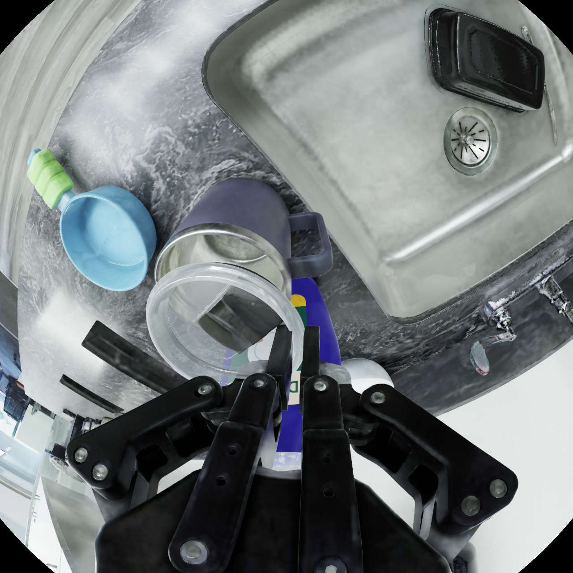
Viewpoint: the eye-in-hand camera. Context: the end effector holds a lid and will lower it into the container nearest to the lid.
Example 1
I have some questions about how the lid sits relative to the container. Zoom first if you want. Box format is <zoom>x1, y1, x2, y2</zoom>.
<zoom>90, 170, 380, 460</zoom>
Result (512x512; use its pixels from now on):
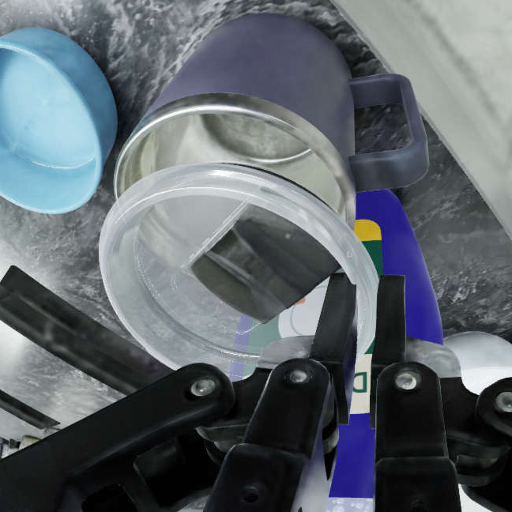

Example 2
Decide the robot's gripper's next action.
Tilt the lid's back end 7° right and 9° away from the camera, pivoting on its leading end. Move the lid 9.1 mm left. Then guide it straight in.
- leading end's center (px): (243, 270)
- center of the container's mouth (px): (229, 216)
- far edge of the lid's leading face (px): (222, 342)
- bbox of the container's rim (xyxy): [120, 115, 345, 289]
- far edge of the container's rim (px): (213, 285)
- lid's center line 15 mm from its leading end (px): (230, 302)
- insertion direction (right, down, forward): [0.01, -0.66, 0.75]
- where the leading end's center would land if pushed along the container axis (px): (253, 223)
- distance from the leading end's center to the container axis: 9.1 mm
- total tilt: 11°
